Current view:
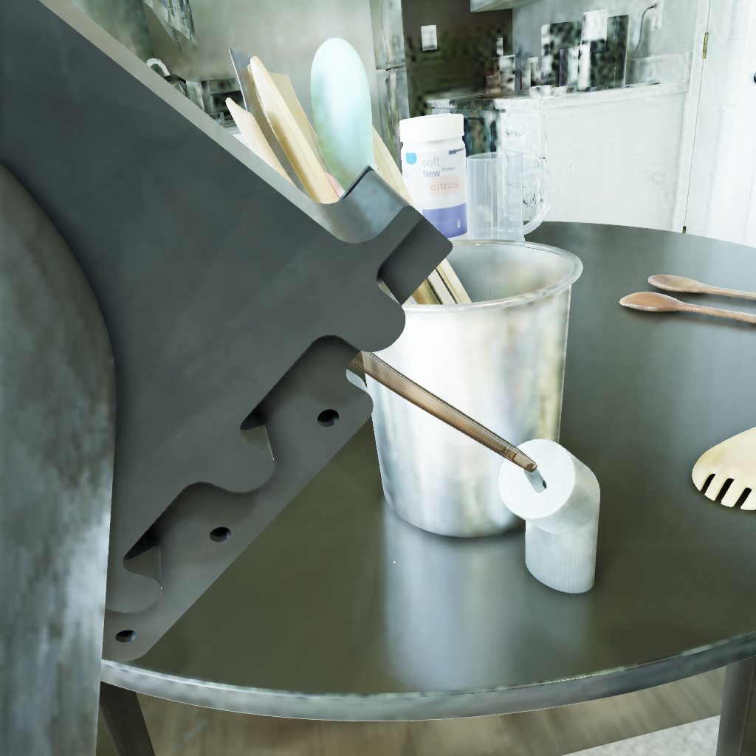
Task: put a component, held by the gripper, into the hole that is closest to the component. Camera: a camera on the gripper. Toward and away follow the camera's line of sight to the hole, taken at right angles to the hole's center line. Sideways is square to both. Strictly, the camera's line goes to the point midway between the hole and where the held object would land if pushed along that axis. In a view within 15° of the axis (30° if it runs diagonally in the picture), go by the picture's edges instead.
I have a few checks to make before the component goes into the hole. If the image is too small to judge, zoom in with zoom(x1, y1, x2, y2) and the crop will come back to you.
zoom(450, 430, 560, 540)
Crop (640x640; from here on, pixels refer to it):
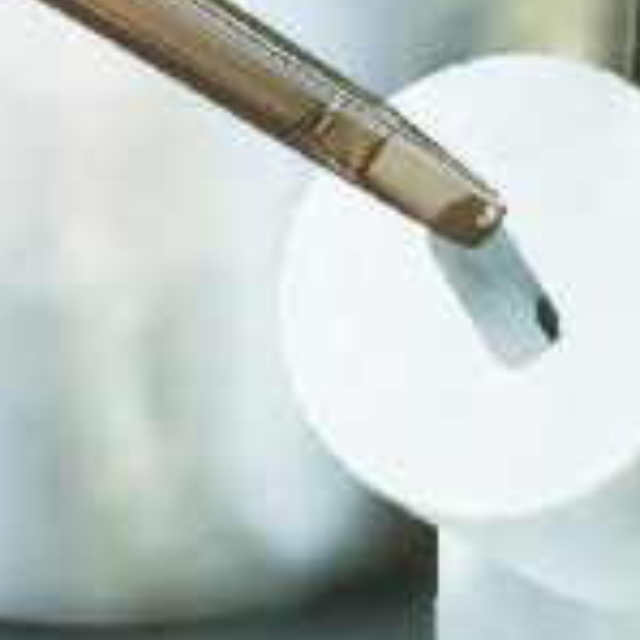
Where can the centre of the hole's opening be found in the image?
[492, 280]
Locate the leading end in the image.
[433, 182]
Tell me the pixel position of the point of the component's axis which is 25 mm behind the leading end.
[320, 112]
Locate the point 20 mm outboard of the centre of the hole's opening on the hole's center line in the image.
[388, 210]
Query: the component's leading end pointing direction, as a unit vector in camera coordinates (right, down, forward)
[0.55, 0.33, 0.77]
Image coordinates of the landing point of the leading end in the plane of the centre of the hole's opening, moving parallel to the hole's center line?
[483, 217]
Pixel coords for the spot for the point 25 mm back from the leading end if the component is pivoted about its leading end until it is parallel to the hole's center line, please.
[296, 86]
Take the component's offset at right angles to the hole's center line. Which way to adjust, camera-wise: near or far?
Near.
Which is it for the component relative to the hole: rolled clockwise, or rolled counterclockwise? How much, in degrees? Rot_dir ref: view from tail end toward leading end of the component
17° counterclockwise
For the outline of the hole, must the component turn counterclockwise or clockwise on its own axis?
clockwise
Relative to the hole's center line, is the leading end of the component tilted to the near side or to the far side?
far side
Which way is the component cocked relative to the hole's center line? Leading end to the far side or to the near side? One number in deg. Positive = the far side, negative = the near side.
7
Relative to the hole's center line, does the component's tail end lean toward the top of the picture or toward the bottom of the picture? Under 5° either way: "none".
none
